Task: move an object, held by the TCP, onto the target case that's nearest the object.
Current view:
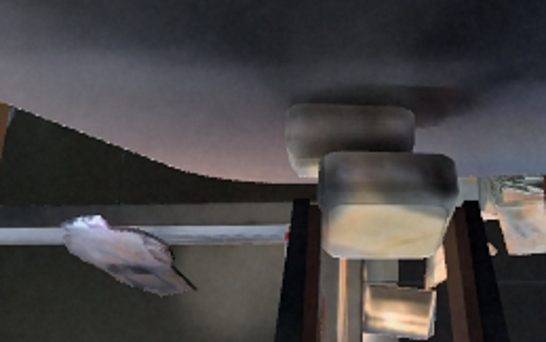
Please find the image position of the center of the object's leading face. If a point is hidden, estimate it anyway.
(384, 188)
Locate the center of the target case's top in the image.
(348, 169)
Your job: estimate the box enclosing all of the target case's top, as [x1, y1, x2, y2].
[290, 155, 409, 180]
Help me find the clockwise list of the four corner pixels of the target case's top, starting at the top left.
(290, 155), (409, 158), (394, 180), (296, 178)
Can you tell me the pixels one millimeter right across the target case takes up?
3.6
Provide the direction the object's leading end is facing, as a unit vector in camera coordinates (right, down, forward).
[-0.05, -0.80, 0.59]
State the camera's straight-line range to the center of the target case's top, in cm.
15.1 cm
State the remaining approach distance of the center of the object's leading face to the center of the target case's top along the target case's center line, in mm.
6.8 mm
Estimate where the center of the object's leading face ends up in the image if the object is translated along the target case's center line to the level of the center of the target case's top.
(384, 162)
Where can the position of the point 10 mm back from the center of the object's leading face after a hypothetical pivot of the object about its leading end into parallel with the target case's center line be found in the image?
(384, 226)
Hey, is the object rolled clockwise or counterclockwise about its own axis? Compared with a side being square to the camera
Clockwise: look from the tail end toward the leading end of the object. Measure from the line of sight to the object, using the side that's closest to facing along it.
Clockwise
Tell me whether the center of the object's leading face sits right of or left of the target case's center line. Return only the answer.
Right
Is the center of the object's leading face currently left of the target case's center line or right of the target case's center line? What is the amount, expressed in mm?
Right, 9.7 mm
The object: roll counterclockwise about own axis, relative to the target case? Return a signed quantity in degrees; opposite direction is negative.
+1.4
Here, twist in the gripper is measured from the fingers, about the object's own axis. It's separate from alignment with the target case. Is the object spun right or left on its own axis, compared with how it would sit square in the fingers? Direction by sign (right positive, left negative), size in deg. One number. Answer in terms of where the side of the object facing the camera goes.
-0.4
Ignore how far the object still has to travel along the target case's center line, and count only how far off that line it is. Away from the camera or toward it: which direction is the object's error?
Toward the camera.
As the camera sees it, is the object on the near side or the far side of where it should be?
the near side
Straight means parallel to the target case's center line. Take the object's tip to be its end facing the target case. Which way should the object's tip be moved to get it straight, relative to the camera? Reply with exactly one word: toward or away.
toward
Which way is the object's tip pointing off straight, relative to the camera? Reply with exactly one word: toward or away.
away
